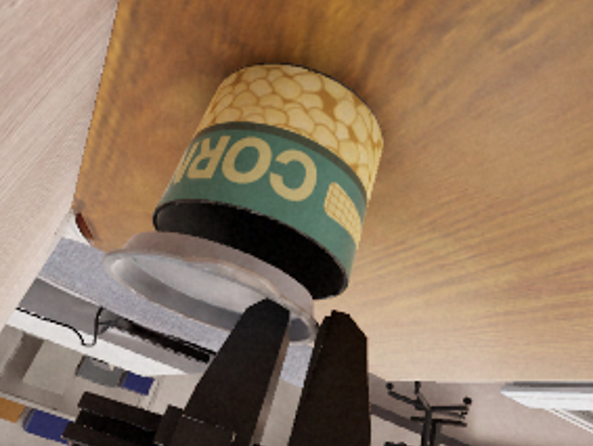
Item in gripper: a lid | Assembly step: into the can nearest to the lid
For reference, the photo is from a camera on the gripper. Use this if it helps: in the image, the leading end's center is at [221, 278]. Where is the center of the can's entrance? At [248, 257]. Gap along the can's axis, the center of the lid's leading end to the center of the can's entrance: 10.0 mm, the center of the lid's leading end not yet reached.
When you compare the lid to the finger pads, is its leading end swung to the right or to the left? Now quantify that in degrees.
right, 1°
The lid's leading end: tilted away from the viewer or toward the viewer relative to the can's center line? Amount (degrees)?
toward, 1°
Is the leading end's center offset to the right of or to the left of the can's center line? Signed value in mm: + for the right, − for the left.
-6
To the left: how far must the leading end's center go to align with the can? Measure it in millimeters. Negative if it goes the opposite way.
-6
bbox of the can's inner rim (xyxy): [156, 202, 343, 299]
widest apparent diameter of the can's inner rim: 199 px
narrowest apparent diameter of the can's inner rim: 73 px
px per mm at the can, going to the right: 3.1
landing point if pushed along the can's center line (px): [232, 250]
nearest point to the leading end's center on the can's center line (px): [237, 286]
